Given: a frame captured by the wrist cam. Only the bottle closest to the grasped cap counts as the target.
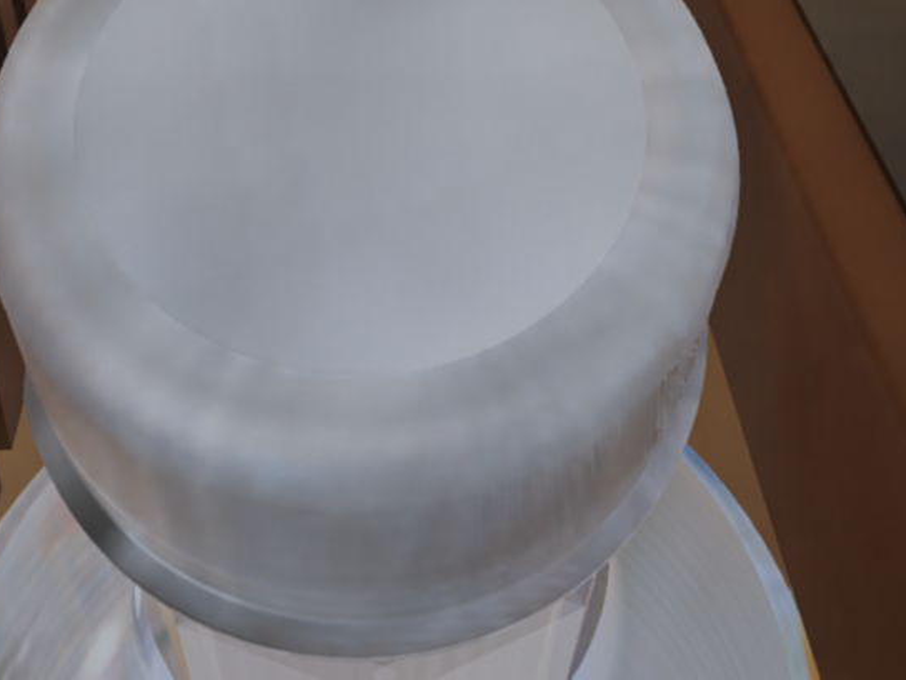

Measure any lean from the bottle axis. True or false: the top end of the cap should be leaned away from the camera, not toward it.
True
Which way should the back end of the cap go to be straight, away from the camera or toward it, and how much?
Away from the camera, 7 degrees.
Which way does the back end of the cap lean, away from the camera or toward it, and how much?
Toward the camera, 7 degrees.
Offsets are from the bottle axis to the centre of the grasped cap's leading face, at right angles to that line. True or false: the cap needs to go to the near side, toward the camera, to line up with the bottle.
True
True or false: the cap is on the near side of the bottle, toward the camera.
False
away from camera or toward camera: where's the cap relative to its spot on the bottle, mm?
away from camera, 2.8 mm
